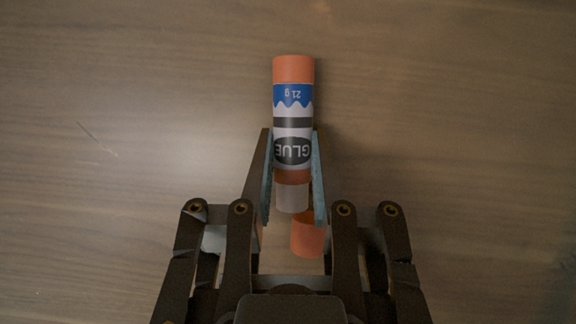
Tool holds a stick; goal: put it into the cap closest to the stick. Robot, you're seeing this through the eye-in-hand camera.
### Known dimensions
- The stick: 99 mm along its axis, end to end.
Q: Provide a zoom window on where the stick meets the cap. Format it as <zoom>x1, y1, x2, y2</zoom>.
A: <zoom>210, 90, 370, 250</zoom>
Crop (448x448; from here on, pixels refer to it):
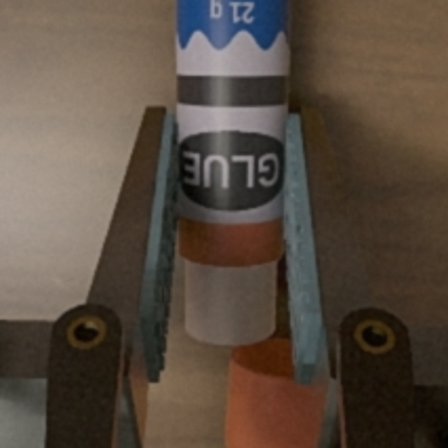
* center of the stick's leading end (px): x=230, y=326
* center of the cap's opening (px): x=281, y=357
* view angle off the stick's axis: 67 deg
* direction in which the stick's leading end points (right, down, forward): [-0.01, 0.97, 0.22]
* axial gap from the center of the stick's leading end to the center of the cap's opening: 7 mm
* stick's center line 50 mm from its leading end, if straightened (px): x=246, y=130
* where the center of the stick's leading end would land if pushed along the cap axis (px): x=227, y=353

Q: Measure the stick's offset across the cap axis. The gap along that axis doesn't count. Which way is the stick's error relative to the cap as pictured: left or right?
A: Left

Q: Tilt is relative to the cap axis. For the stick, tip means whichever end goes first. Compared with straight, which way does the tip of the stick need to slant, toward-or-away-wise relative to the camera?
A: Toward the camera

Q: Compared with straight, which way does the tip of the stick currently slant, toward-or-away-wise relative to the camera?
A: Away from the camera

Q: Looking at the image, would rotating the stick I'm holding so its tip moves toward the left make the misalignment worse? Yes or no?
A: No
